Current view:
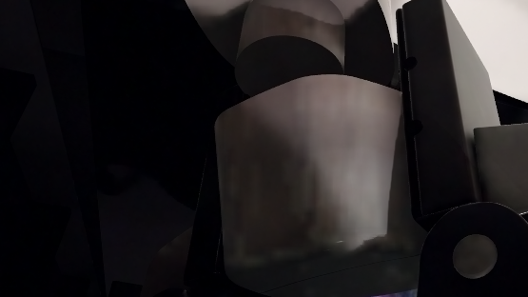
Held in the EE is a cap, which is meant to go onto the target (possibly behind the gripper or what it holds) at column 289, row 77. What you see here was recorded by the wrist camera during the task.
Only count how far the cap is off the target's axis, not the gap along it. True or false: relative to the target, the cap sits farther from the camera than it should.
True
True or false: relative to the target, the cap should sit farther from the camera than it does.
False
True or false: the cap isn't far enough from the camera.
False
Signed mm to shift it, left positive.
9.8 mm
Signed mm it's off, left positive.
-9.8 mm
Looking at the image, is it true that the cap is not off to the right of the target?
No
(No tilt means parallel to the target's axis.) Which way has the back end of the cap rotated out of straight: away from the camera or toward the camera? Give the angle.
Away from the camera, 12°
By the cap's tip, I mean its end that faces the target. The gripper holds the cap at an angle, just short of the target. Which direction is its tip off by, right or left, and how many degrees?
Left, 10 degrees
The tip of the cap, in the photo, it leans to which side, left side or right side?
left
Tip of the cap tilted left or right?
Left
